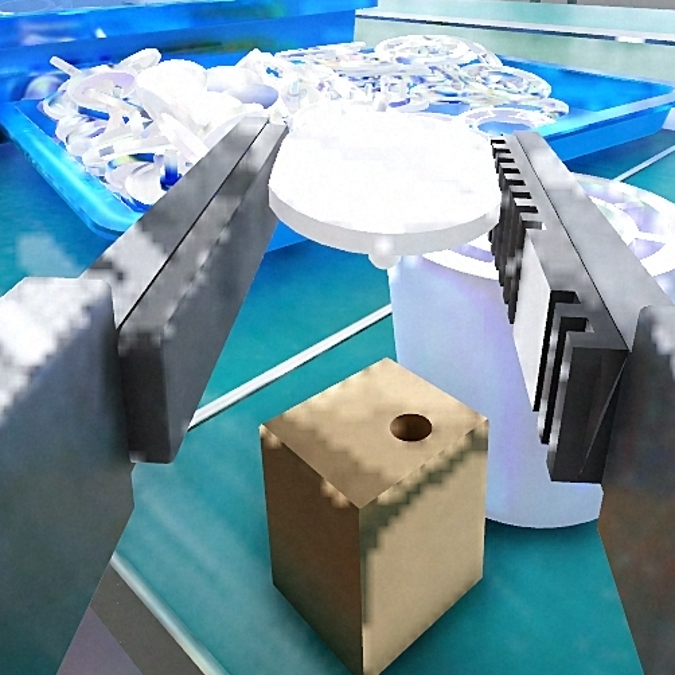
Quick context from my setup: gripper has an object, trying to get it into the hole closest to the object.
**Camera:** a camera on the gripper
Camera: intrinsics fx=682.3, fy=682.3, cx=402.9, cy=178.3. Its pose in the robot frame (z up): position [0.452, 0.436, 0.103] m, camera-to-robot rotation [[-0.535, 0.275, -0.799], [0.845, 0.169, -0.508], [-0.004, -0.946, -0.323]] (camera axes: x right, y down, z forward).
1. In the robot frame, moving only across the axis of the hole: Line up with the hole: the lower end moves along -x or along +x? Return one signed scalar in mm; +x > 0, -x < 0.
-0.6

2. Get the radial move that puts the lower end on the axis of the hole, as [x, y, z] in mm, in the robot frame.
[-0.6, 4.0, 0.0]

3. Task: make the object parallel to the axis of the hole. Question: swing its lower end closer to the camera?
yes

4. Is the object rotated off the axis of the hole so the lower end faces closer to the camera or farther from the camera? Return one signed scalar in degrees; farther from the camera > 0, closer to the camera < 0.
11

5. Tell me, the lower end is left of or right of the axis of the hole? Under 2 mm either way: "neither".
left

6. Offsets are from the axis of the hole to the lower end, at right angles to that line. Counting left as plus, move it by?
-3.7 mm

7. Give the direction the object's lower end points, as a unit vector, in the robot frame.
[-0.13, -0.15, -0.98]

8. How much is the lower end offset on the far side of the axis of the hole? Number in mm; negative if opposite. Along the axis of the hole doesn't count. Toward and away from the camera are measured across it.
1.7

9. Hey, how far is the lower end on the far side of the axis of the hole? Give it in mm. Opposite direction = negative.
1.7

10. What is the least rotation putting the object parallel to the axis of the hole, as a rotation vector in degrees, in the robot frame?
[8, -8, 0]

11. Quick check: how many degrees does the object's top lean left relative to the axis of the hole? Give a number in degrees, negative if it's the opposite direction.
-3

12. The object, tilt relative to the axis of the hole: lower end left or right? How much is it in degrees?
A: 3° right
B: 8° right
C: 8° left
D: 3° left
D

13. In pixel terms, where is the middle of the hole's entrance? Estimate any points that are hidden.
(411, 427)

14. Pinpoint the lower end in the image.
(384, 262)

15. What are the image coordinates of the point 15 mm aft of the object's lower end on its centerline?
(388, 171)

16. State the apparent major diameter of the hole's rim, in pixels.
42 px

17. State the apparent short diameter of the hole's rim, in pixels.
28 px

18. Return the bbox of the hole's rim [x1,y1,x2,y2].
[390, 413, 432, 441]

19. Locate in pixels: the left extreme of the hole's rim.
(389, 427)

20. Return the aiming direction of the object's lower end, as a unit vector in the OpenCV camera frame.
[-0.05, 0.87, 0.49]

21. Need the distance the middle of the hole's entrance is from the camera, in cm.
11.2 cm

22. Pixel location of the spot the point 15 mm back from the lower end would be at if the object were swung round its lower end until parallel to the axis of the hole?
(383, 162)

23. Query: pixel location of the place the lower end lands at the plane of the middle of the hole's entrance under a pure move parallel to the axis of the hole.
(386, 420)
